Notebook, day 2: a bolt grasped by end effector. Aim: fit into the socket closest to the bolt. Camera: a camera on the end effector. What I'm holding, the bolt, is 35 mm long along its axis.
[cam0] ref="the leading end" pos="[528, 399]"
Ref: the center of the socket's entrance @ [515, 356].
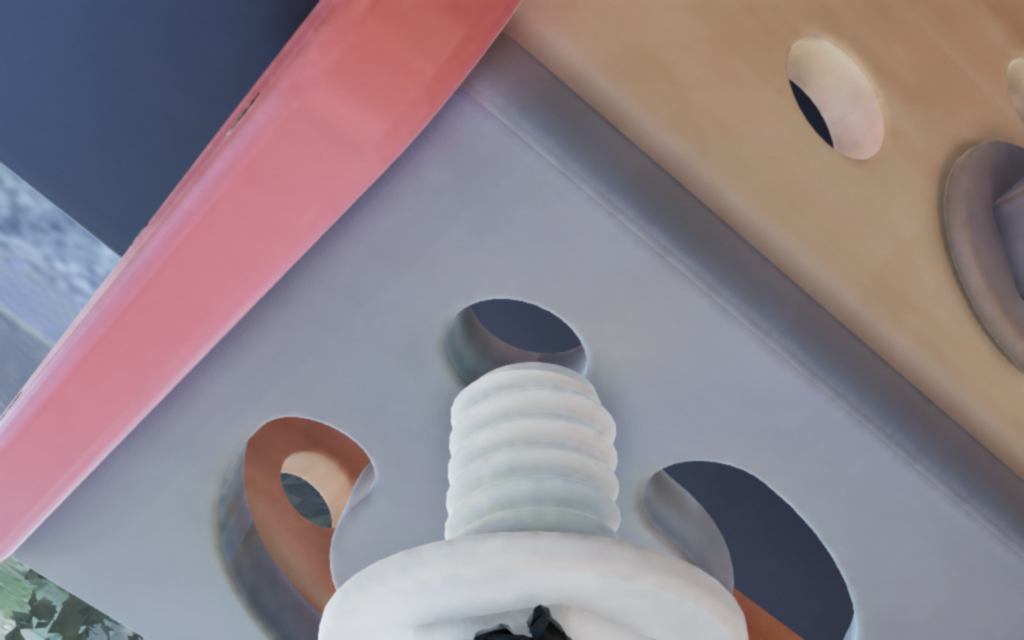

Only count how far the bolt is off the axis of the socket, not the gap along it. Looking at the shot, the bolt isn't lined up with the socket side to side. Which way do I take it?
Left
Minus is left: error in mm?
2.6 mm
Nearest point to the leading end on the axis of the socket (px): [479, 456]
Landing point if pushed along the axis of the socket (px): [561, 299]
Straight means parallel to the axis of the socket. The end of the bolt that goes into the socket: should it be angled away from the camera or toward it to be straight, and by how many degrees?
Away from the camera, 5°
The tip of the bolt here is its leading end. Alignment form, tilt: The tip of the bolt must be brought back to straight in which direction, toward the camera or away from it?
The tip must be brought back 5° away from the camera.
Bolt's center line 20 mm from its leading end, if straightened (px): [470, 574]
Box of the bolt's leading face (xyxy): [455, 355, 601, 440]
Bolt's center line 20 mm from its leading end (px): [527, 597]
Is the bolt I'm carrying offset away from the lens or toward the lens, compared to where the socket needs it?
It's offset toward the lens.
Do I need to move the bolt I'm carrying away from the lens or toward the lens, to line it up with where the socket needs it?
I need to move it away from the lens.
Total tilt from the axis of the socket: 15°
